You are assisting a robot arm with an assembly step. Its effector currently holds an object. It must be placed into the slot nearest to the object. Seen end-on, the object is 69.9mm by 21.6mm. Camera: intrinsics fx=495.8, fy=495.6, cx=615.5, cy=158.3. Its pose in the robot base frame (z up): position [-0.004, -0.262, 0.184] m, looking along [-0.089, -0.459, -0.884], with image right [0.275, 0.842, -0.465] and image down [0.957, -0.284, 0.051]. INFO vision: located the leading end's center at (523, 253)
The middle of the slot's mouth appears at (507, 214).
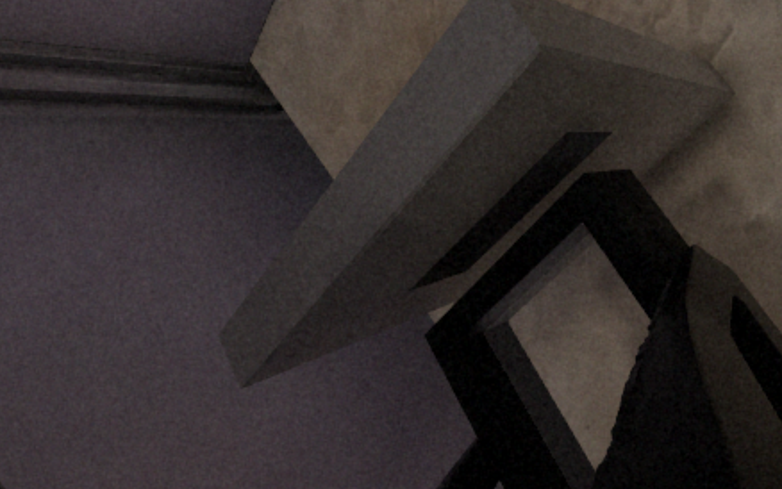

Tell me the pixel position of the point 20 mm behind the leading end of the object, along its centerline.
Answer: (564, 318)

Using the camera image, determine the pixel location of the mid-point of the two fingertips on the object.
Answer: (601, 353)

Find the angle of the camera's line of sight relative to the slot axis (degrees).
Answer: 74°

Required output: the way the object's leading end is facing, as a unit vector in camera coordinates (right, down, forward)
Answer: [-0.57, -0.76, 0.31]

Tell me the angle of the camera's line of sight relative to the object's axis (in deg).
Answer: 75°

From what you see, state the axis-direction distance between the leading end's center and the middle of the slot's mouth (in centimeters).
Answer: 1.2 cm

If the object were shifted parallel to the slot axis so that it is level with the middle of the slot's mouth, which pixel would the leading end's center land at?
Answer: (499, 215)

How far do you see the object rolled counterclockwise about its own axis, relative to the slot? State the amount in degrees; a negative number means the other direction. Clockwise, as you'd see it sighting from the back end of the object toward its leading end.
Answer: 0

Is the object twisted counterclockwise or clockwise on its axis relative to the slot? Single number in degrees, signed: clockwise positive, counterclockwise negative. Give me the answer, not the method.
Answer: 0

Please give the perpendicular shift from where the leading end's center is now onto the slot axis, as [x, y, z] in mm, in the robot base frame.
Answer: [0.0, 0.0, -3.4]

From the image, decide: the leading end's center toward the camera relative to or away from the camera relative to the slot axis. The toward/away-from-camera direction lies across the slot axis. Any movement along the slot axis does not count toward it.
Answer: Toward

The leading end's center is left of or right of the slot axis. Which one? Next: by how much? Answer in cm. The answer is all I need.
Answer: Left, 0.2 cm

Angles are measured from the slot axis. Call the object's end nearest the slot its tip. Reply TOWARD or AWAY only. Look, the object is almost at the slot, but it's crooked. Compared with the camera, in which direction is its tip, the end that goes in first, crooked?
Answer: AWAY

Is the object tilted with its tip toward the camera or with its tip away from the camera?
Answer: It's tilted 3° with its tip away from the camera.

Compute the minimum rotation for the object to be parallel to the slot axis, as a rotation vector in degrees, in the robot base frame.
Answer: [-1, 2, -2]
